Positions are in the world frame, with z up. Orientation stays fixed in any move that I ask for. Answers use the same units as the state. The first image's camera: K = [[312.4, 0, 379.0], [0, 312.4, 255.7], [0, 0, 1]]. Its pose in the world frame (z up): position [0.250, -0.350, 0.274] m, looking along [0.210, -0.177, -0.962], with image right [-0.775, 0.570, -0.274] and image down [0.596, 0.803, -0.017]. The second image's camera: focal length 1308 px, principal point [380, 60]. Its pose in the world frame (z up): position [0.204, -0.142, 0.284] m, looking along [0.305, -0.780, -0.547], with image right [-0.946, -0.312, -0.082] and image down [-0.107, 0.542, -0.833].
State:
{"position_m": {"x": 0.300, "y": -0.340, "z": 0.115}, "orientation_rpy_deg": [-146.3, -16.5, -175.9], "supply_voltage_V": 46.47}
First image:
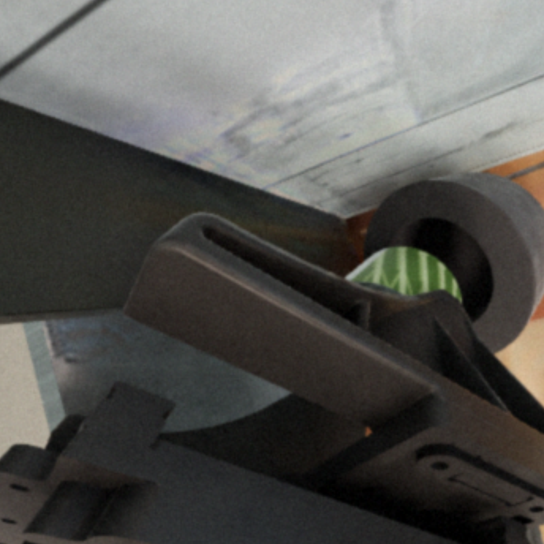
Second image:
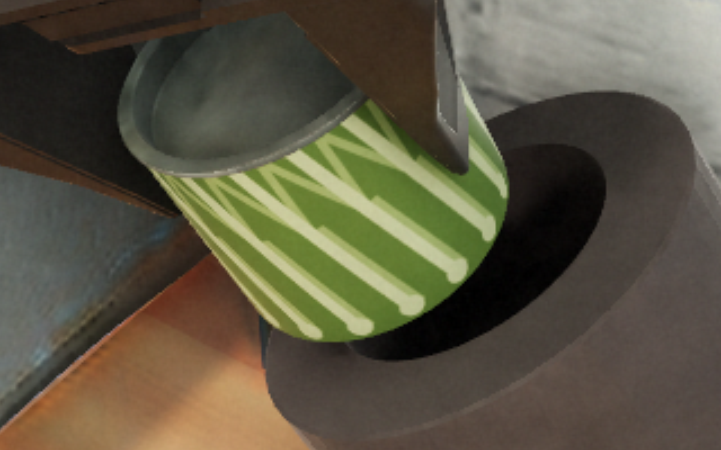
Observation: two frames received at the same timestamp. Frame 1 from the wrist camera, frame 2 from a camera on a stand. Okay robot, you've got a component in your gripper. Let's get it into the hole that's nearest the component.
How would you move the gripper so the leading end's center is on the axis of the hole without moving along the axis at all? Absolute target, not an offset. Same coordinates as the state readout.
{"x": 0.285, "y": -0.341, "z": 0.123}

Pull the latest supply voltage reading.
46.47 V
